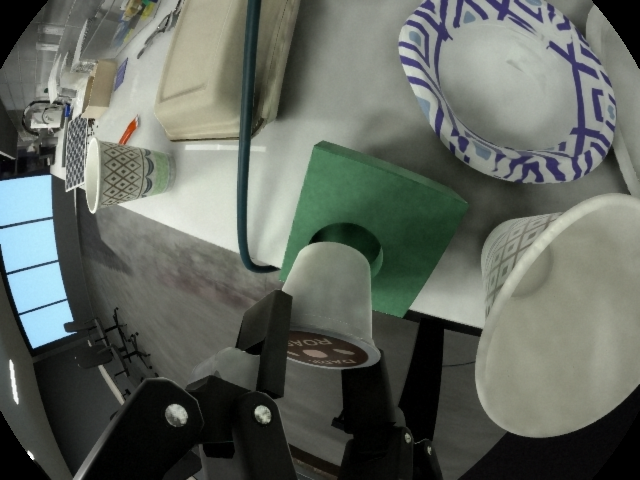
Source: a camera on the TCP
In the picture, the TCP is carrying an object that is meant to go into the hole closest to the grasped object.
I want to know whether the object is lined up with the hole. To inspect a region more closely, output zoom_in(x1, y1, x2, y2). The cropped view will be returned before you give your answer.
zoom_in(250, 170, 460, 380)
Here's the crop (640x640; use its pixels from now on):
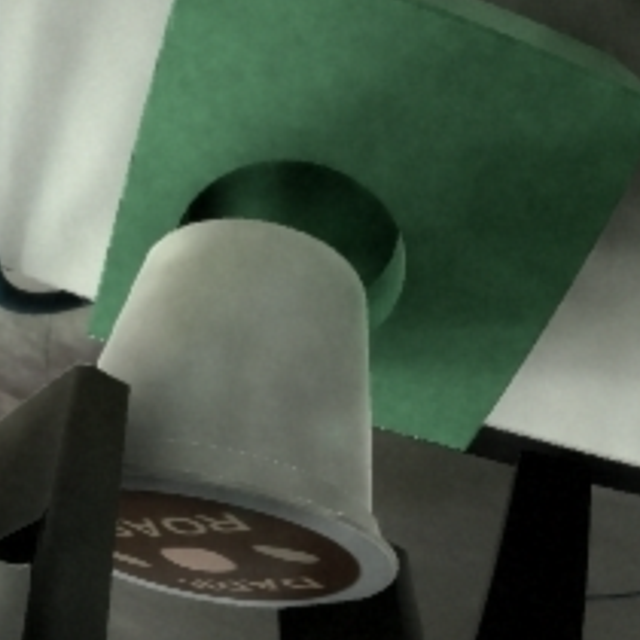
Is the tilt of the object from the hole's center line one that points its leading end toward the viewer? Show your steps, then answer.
Leading end at [253, 295]
30 mm back along its center line: [220, 461]
If it were straight, that would be at [228, 421]
The difference has a component of 49.2 px away from the viewer
At about 5.11 px/mm, that's 49.2 / 5.11 = 9.6 mm
Its tail end leans asin(9.6 / 30) = 19° that way, so its leading end points toward the viewer
Final answer: Yes
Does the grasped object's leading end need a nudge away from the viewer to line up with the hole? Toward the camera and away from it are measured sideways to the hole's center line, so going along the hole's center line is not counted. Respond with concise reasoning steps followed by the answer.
Leading end at [253, 295], hole at [288, 267]
Gap along the axis ≈ 15.5 mm
Pushed straight in, it lands at [262, 248]
Its miss has a component of 14.8 px toward the viewer
Scale that way ≈ 4.73 px/mm
Offset = 14.8 / 4.73 = 3.1 mm
Final answer: Yes
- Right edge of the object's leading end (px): [365, 314]
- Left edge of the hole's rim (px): [172, 248]
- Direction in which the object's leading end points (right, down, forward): [0.18, -0.71, 0.68]
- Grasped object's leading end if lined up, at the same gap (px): [281, 316]
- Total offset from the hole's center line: 6.0 mm
